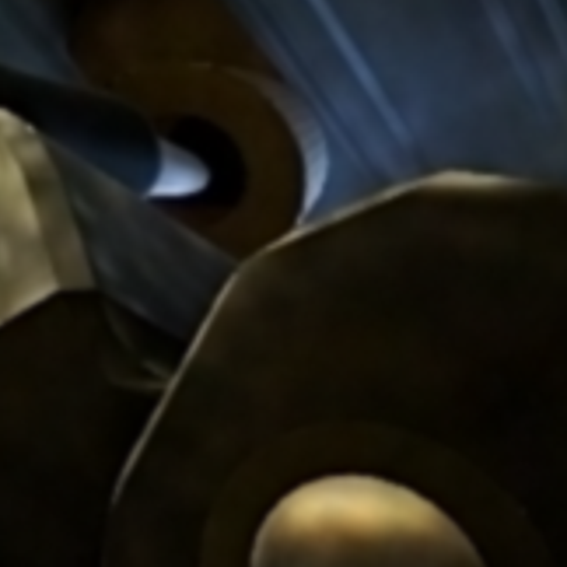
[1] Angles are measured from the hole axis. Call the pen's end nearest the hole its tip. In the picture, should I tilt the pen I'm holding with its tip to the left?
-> Yes
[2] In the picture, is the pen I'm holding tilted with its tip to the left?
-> No
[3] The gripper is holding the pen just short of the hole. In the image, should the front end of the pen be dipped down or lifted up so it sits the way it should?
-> up
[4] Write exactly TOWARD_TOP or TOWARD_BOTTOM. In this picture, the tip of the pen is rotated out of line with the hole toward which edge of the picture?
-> TOWARD_BOTTOM
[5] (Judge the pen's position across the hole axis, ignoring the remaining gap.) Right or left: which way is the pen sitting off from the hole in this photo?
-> right
